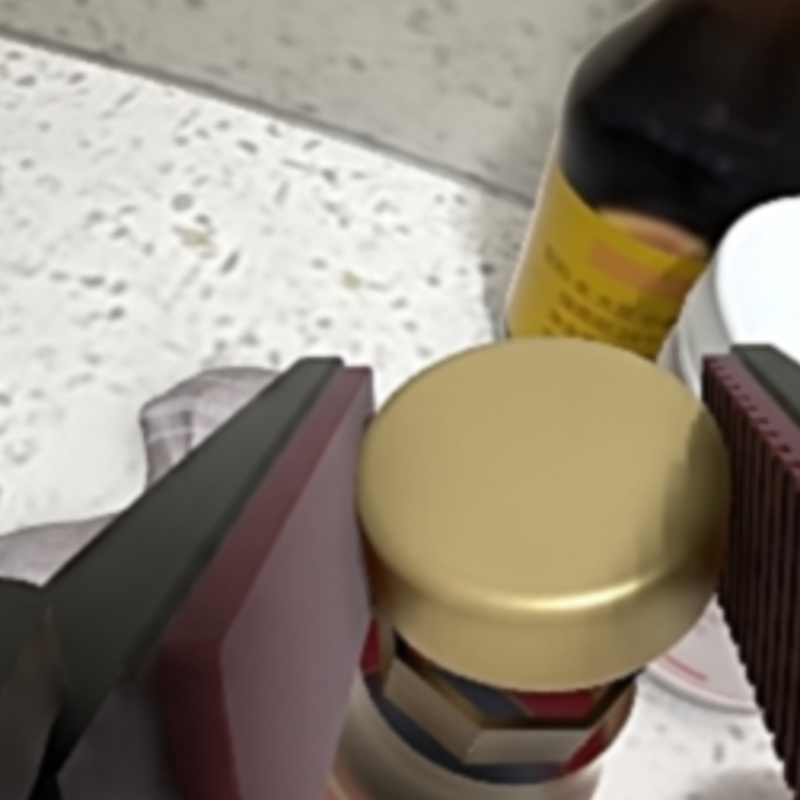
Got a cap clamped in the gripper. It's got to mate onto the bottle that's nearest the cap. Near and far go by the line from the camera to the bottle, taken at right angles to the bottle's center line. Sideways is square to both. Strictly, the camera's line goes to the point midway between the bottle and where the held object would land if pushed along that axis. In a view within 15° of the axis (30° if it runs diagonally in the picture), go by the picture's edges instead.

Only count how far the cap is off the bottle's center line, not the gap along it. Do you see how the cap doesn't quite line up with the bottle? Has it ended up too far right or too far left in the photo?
It's ended up too far left.

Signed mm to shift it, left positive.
-0.9 mm

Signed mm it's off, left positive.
0.9 mm

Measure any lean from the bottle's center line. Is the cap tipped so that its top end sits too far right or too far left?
left

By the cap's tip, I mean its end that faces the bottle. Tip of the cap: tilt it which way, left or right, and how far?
17° to the left

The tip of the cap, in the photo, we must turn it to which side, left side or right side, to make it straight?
left

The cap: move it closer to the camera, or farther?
Closer

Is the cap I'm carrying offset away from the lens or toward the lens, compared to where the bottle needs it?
It's offset away from the lens.
